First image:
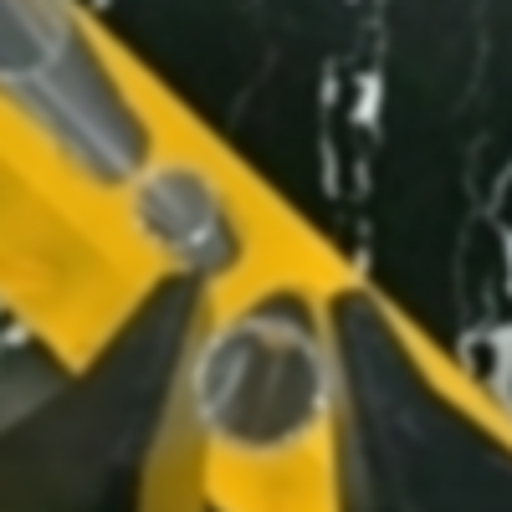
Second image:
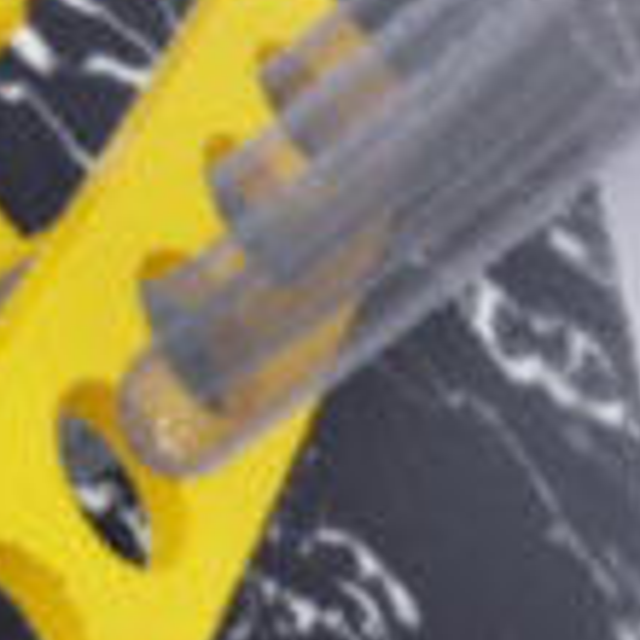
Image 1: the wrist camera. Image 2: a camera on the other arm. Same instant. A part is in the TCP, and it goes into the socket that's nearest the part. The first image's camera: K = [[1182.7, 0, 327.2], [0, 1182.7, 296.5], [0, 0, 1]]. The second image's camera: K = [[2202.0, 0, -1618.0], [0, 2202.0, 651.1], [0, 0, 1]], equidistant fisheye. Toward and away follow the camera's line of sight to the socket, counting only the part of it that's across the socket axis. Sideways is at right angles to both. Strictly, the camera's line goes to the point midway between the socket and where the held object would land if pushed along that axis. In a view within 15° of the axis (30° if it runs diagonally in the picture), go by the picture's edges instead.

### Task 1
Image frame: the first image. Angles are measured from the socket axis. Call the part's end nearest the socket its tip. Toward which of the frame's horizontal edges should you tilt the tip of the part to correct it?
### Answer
Toward the bottom edge

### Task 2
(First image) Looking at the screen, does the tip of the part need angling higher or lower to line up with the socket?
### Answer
Lower

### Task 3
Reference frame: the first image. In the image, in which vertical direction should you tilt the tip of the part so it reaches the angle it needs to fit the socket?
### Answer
Down

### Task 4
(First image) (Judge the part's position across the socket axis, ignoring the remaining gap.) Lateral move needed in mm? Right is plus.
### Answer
3.4 mm

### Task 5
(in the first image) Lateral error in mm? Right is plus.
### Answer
-3.4 mm
